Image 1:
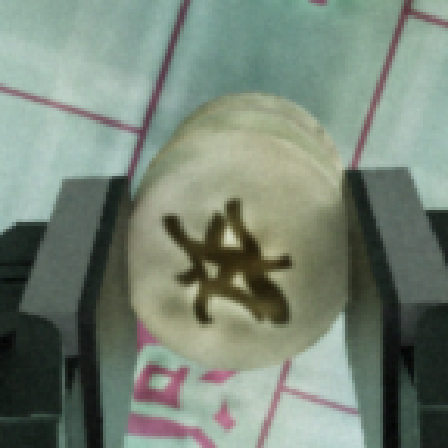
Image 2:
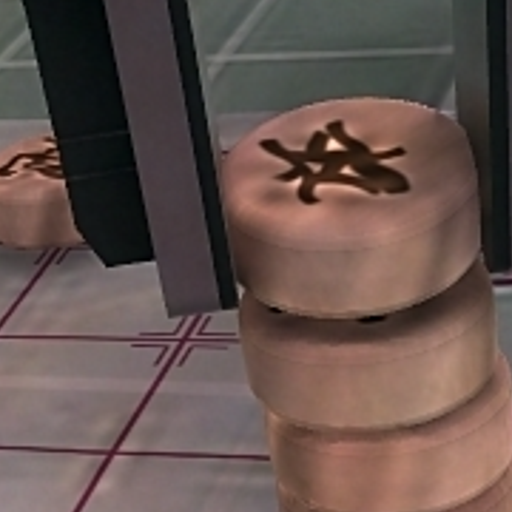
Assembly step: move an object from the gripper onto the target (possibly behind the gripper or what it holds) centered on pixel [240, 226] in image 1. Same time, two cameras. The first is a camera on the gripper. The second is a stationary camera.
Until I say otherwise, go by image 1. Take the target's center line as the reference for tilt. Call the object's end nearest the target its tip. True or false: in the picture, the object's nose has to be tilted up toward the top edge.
False
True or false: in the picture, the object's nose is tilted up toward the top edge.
True
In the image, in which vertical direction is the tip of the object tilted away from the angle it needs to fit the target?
Up
